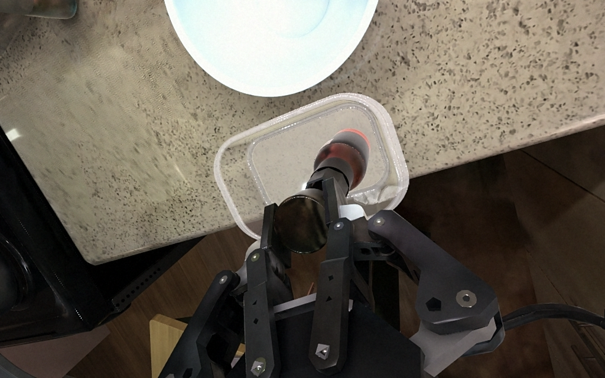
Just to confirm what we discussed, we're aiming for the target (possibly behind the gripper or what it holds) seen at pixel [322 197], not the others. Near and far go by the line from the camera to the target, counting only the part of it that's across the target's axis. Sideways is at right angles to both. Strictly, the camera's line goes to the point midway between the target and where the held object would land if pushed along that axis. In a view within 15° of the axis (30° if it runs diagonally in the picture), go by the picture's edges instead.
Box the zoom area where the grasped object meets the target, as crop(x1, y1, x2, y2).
crop(250, 150, 360, 260)
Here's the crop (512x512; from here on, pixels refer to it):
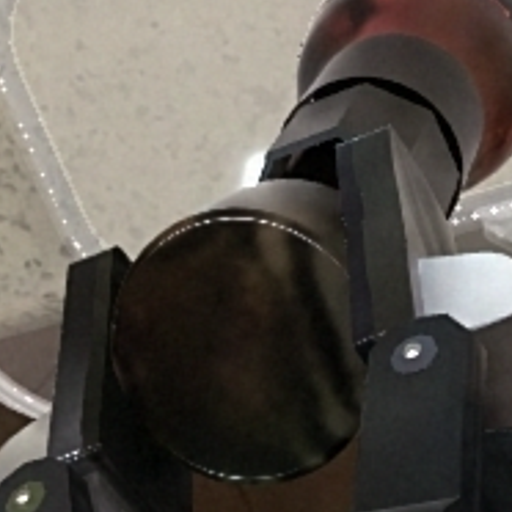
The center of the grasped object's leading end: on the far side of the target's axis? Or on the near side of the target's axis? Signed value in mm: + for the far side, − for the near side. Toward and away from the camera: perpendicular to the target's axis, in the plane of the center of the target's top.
5.9
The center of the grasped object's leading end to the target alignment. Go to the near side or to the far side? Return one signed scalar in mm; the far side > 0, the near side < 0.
-5.9
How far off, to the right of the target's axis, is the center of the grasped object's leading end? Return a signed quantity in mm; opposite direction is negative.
-0.2
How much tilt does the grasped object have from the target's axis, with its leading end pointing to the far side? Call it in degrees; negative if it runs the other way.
11
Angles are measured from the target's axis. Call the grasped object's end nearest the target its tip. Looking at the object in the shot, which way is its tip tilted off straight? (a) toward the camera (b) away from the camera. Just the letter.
b
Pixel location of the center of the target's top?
(339, 222)
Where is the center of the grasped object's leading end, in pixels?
(292, 305)
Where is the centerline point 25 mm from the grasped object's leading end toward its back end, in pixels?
(243, 351)
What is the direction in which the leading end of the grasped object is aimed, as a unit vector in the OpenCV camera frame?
[0.26, -0.13, 0.96]
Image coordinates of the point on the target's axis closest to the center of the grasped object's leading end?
(312, 272)
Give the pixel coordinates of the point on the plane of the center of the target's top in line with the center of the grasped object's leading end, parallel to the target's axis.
(320, 253)
